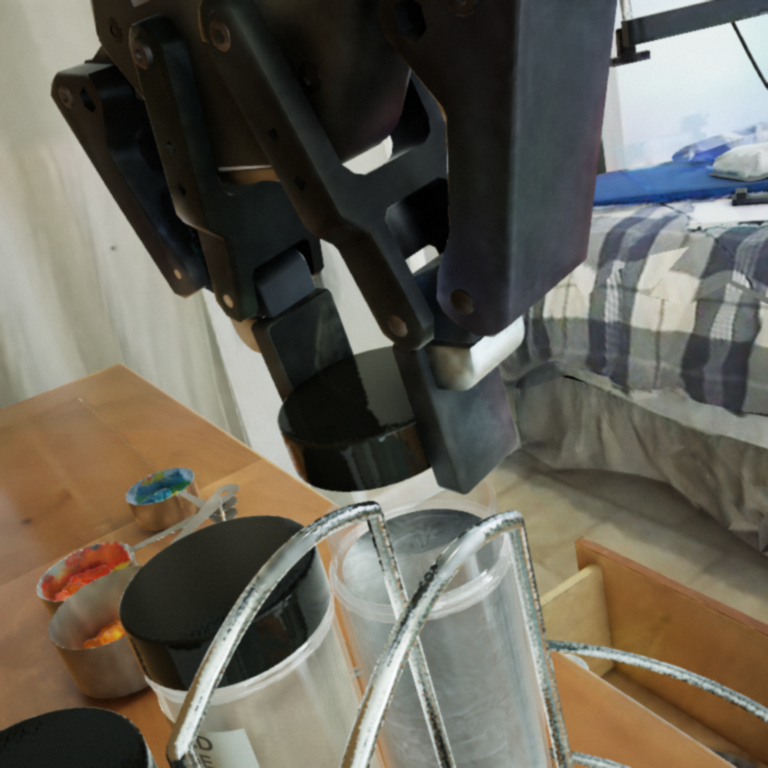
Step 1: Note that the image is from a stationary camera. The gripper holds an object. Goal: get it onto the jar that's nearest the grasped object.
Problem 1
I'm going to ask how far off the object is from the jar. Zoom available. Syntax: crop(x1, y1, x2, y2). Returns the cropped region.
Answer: crop(220, 270, 520, 570)
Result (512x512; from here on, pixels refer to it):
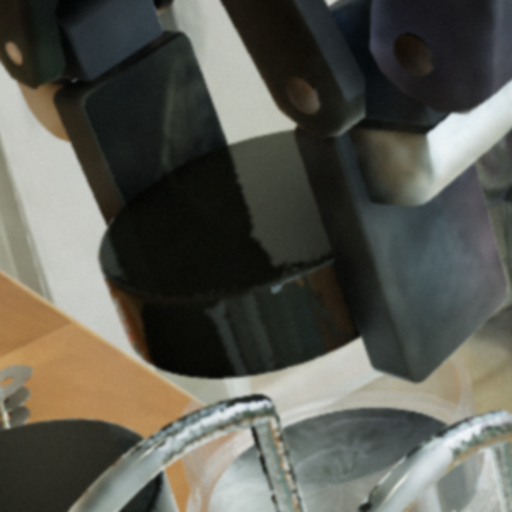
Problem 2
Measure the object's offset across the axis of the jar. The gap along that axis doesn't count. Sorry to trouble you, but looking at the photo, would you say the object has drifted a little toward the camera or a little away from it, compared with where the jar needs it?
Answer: away
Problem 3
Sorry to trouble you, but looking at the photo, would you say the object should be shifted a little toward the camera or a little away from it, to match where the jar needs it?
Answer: toward
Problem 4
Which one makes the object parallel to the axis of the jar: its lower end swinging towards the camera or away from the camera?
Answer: Towards
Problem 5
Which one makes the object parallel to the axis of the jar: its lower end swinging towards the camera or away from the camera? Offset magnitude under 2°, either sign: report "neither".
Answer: Towards
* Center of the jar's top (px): [321, 403]
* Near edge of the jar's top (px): [343, 488]
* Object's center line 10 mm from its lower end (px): [255, 220]
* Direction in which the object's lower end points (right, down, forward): [0.28, 0.85, 0.45]
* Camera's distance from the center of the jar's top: 18.3 cm
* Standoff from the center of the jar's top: 12.6 mm
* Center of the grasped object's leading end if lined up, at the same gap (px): [301, 321]
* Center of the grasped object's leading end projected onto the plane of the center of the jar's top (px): [295, 357]
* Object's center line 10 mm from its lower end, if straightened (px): [259, 216]
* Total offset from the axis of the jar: 14.0 mm
